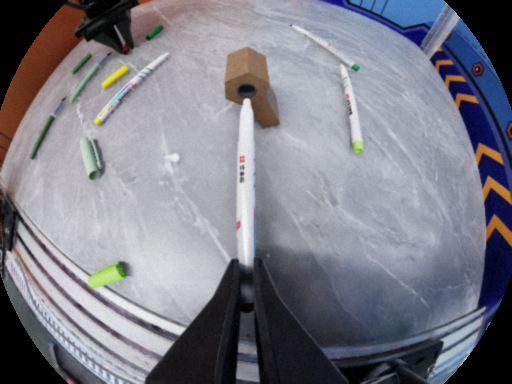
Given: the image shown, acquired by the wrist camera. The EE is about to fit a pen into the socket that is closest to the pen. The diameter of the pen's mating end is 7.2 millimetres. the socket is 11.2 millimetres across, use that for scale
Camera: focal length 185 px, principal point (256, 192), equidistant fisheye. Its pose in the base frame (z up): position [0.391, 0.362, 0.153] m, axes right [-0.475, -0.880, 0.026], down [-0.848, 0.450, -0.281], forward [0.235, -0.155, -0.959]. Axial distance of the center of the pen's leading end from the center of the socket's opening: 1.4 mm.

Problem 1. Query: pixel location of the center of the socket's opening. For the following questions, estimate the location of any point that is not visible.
(246, 91)

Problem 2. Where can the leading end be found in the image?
(247, 95)

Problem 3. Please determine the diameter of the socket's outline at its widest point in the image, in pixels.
18 px

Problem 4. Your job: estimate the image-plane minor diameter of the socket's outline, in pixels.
12 px

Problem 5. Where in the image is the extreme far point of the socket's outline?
(246, 97)

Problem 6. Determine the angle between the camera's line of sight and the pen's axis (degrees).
54.5°

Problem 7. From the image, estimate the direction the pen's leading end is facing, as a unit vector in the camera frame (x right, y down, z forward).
[0.00, -1.00, 0.10]

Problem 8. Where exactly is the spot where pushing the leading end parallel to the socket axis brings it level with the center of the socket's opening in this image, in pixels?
(247, 94)

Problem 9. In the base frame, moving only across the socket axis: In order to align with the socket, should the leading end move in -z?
No

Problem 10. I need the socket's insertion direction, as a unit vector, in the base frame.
[0.90, -0.44, 0.00]

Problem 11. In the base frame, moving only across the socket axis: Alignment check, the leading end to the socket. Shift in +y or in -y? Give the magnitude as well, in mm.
+y, 0.3 mm

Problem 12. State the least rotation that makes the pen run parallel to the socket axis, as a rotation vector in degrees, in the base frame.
[5, 10, 2]

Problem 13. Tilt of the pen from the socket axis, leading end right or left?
Right

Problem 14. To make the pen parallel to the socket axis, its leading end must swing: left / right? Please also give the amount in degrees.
Left, 2.1°

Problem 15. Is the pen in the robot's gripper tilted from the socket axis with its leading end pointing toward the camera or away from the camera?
Toward

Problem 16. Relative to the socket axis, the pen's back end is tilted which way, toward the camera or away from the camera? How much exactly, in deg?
Away, 10.7°

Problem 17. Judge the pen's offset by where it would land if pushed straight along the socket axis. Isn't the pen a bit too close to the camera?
No

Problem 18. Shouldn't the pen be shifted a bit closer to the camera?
Yes
